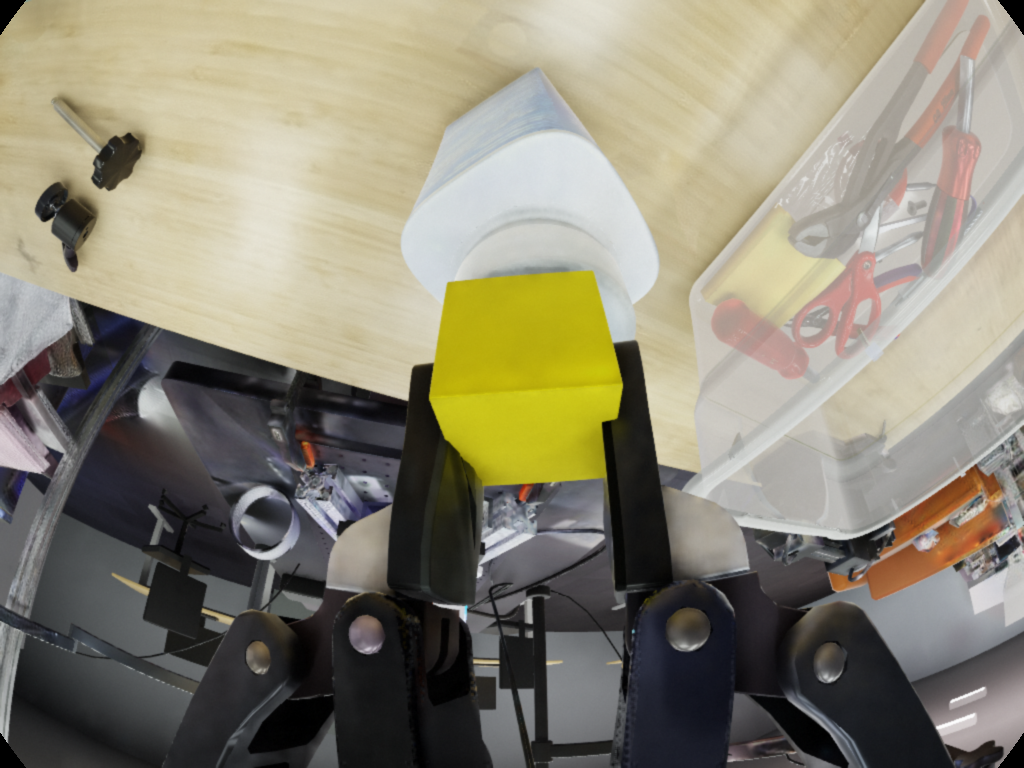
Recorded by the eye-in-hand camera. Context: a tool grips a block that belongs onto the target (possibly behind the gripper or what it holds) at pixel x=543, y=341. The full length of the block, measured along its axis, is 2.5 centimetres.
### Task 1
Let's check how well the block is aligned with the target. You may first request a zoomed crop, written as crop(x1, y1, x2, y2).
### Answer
crop(330, 120, 720, 510)
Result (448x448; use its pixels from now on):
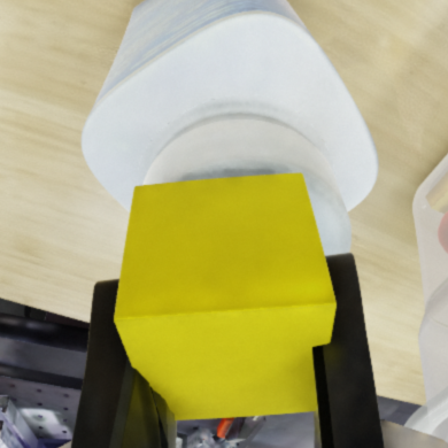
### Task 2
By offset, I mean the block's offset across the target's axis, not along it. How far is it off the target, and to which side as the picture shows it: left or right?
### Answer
3 mm to the left
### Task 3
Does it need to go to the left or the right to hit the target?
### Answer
right
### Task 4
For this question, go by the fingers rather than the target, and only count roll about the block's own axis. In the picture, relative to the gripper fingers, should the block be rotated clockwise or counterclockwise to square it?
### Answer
It should be rotated counterclockwise.
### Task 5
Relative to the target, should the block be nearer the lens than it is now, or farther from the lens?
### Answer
Farther
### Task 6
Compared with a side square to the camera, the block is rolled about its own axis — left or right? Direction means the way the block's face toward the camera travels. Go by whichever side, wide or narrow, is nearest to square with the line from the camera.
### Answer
Left
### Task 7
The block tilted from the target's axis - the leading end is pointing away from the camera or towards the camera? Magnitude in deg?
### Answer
0 deg
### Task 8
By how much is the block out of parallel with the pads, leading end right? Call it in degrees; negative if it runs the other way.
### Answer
-2
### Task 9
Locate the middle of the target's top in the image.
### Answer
[245, 254]
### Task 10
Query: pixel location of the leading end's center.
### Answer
[224, 240]
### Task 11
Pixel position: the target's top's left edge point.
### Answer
[136, 263]
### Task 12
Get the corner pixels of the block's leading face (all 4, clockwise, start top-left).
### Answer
[133, 184], [302, 171], [297, 286], [161, 296]
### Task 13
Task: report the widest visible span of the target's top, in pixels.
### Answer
217 px
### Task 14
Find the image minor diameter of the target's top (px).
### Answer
160 px
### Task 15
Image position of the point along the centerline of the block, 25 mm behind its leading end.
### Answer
[230, 370]
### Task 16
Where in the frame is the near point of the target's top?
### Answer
[239, 161]
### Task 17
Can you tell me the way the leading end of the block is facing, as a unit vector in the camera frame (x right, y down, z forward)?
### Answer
[-0.01, -0.76, 0.65]
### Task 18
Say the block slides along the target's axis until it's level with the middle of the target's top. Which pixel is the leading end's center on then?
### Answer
[223, 224]
